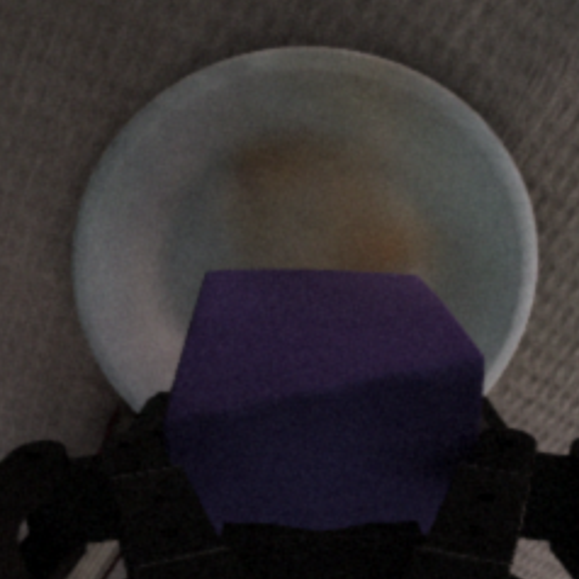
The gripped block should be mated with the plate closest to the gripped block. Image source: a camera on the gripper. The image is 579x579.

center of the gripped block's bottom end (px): (308, 365)
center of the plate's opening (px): (300, 298)
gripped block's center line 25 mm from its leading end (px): (310, 415)
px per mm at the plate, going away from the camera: 2.5
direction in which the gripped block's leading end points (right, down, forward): [0.01, -0.52, 0.85]
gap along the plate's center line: 28.7 mm
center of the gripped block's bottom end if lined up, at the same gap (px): (302, 338)
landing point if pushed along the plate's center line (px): (305, 323)
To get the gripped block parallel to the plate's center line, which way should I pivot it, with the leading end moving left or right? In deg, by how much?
1 degree left
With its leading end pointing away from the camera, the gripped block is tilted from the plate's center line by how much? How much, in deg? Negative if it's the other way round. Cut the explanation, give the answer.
-3
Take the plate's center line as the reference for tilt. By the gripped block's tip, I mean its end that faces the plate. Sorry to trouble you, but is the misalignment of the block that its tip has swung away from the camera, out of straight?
No
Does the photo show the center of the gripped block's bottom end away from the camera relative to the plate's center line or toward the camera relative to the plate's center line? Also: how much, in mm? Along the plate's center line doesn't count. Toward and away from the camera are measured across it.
10.1 mm away
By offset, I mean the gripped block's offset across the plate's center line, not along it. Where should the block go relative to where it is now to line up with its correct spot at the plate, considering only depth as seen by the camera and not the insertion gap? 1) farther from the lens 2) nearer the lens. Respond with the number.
2
